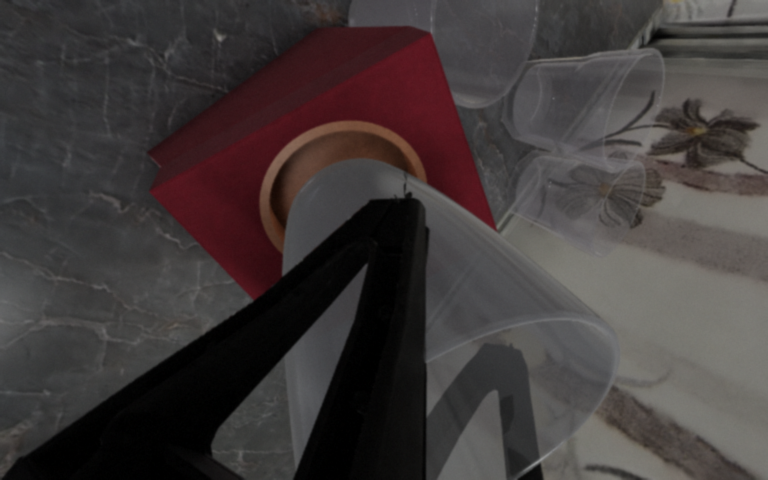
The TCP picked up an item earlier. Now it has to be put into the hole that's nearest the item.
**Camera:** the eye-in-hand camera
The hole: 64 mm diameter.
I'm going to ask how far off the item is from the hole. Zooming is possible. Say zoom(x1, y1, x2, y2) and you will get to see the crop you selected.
zoom(130, 0, 590, 460)
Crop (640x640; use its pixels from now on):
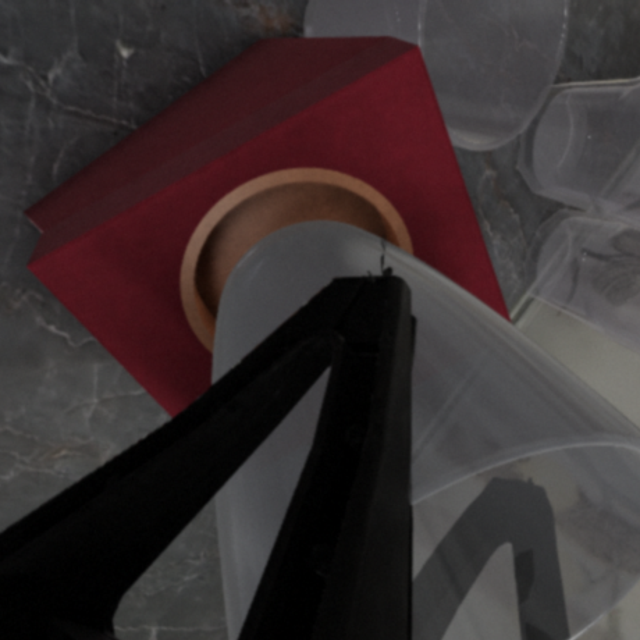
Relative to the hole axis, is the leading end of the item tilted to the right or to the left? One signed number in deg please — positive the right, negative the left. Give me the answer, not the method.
-4
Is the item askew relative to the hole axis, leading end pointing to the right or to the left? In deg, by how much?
4° left
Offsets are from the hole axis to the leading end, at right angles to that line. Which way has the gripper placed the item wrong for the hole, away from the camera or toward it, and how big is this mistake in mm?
Away from the camera, 0.8 mm.
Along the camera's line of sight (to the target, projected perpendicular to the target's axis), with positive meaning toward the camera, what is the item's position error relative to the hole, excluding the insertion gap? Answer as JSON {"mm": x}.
{"mm": -0.8}
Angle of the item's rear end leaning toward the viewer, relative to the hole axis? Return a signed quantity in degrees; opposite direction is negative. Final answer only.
-4
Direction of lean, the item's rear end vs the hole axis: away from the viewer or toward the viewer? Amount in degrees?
4° away
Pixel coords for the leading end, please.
(309, 301)
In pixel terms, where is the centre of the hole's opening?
(303, 285)
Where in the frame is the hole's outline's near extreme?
(263, 189)
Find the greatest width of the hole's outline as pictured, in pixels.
212
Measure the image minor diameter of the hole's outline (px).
186
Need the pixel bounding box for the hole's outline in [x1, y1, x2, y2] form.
[194, 181, 402, 370]
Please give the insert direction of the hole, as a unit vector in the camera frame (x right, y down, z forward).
[-0.26, -0.53, 0.81]
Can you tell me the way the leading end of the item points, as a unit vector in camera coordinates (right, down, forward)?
[-0.34, -0.56, 0.76]
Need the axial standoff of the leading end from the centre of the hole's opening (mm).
8.8
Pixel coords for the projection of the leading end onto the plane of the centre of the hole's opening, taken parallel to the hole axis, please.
(303, 287)
